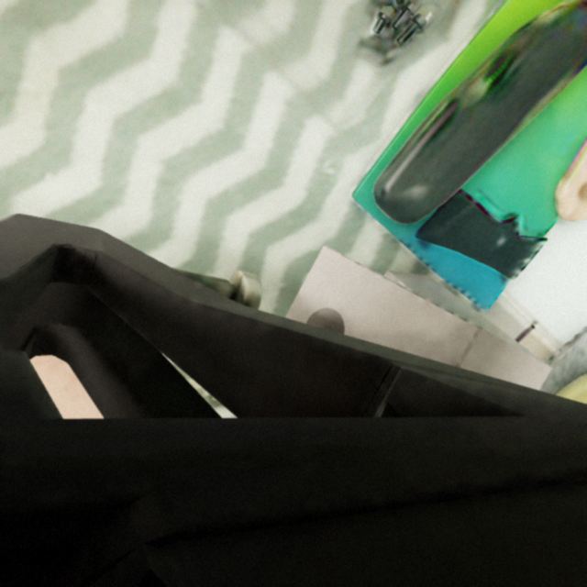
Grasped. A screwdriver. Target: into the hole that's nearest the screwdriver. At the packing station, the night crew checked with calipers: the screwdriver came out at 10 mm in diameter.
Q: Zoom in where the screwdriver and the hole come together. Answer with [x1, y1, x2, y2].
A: [170, 200, 380, 410]
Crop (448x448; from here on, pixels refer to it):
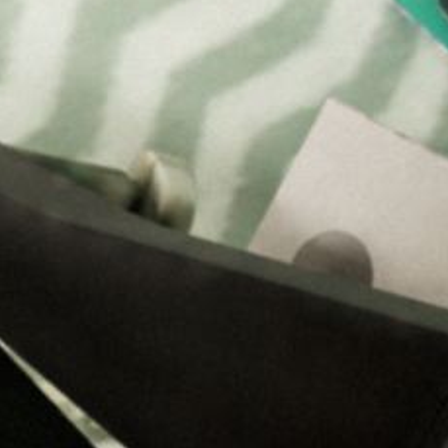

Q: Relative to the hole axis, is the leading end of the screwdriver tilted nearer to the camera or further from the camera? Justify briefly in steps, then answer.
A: If it were straight, the screwdriver would be seen about 45° from end-on
It's seen about 64° from end-on
Its back end leans 64 - 45 = 19° further from the camera, so its leading end points nearer to the camera
Answer: nearer

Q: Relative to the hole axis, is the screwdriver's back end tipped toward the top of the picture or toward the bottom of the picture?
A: down
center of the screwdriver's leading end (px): (176, 212)
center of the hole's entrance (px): (328, 281)
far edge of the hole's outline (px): (288, 267)
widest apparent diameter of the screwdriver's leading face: 109 px
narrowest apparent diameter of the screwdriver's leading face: 48 px
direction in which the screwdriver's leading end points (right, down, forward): [0.84, 0.18, 0.51]
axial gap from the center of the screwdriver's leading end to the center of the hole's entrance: 24.5 mm
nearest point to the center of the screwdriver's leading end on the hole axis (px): (177, 231)
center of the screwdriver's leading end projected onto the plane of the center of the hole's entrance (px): (327, 265)
